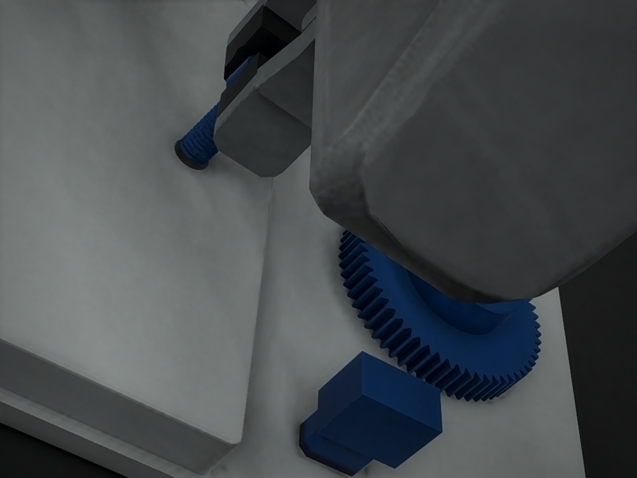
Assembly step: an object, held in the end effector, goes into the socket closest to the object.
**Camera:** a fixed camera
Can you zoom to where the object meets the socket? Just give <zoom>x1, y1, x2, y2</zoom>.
<zoom>140, 100, 240, 200</zoom>
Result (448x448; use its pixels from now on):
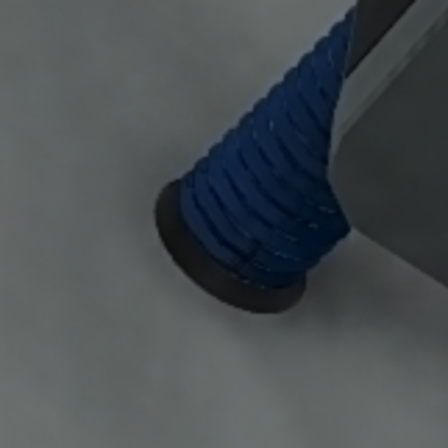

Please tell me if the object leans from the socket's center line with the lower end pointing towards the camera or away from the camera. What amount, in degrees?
3° towards

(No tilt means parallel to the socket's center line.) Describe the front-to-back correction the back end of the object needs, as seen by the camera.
Leaning toward the camera

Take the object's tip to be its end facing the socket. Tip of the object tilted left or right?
Left
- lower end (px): [239, 230]
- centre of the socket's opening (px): [231, 244]
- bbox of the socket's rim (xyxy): [157, 177, 305, 311]
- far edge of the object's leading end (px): [265, 197]
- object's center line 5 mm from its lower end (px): [297, 173]
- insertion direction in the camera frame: [-0.57, 0.59, 0.57]
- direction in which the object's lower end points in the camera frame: [-0.66, 0.55, 0.51]
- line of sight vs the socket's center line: 54°
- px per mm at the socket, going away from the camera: 11.2
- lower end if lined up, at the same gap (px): [240, 232]
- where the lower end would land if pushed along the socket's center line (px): [230, 241]
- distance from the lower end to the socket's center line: 0 mm
